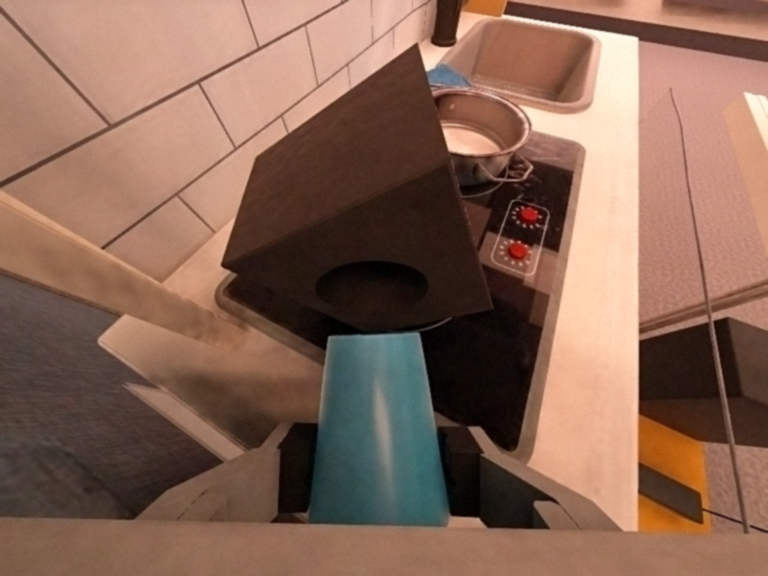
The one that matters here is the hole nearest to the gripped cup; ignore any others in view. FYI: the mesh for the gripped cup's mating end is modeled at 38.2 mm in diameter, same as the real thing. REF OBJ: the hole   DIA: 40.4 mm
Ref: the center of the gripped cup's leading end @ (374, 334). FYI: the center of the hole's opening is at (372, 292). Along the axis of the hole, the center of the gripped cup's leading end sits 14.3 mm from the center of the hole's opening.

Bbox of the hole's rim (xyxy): [315, 260, 428, 312]
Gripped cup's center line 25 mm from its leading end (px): (376, 410)
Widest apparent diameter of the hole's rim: 114 px
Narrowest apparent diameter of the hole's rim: 52 px
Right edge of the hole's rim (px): (427, 290)
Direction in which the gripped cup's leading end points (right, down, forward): [-0.04, -0.98, 0.19]
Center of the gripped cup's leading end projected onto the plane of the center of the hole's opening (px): (373, 297)
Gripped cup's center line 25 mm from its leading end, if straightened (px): (376, 414)
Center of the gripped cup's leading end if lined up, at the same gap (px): (373, 330)
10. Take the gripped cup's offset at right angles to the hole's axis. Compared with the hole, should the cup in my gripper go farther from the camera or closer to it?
It should go closer to the camera.
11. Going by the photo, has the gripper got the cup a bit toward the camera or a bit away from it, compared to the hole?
A bit away from the camera, 4.6 mm.
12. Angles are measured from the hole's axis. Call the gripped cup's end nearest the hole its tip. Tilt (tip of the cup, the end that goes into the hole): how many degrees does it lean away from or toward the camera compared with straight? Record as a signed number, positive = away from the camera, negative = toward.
-17°
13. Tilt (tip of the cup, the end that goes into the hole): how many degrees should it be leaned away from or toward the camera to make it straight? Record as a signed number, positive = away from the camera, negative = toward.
17°
